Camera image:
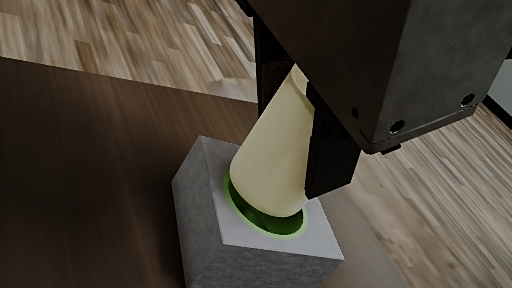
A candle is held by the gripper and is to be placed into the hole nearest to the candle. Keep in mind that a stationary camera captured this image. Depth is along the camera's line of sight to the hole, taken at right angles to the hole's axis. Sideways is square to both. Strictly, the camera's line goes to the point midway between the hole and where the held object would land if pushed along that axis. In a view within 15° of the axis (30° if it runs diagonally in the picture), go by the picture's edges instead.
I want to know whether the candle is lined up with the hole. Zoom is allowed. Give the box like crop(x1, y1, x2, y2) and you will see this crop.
crop(190, 70, 390, 270)
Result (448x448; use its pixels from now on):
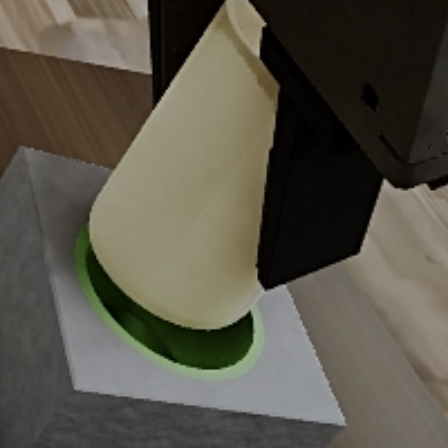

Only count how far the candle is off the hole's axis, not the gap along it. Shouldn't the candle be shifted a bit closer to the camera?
Yes

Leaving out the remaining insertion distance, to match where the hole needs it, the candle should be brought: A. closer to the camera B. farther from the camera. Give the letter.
A

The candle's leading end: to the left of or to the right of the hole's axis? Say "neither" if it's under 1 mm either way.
left

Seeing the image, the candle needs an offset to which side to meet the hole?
The right
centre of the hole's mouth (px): (172, 289)
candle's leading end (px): (168, 259)
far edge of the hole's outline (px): (203, 247)
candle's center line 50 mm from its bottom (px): (267, 124)
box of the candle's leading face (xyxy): [86, 194, 245, 332]
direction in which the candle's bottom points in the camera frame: [-0.48, 0.71, 0.52]
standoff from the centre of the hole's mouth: 1.8 mm
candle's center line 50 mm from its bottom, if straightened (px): (270, 125)
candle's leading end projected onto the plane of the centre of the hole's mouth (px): (164, 264)
